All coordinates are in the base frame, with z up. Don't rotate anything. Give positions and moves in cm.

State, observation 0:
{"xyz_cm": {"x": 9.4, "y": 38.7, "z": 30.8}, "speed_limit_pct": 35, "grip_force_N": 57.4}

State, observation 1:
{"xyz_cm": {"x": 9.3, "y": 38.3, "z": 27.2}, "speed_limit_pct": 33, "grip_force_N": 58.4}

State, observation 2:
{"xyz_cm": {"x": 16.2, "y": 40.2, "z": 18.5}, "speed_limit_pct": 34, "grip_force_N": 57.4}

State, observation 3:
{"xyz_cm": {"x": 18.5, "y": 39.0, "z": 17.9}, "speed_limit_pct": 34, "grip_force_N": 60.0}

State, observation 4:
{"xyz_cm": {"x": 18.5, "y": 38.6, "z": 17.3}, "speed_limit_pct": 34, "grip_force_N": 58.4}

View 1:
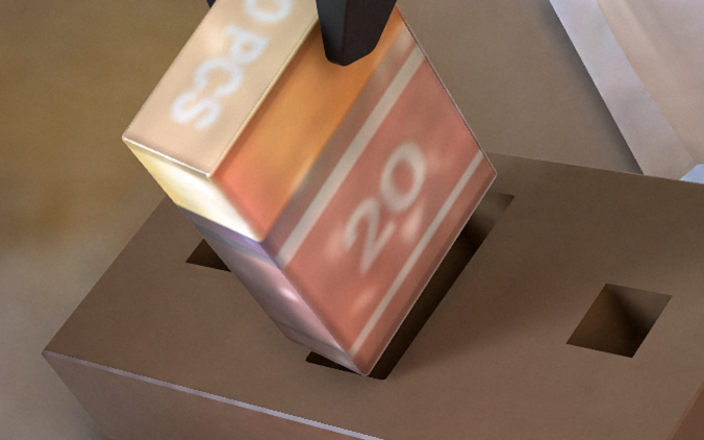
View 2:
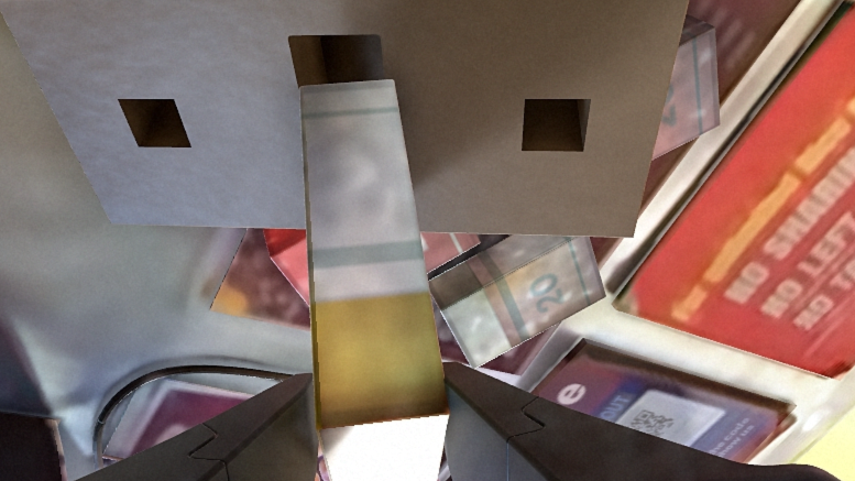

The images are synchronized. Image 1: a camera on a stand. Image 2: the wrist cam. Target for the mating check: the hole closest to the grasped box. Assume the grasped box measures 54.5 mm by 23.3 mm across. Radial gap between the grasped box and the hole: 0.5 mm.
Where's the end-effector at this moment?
{"x": 18.5, "y": 38.6, "z": 17.3}

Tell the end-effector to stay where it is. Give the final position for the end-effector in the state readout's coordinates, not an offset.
{"x": 18.5, "y": 38.6, "z": 17.3}
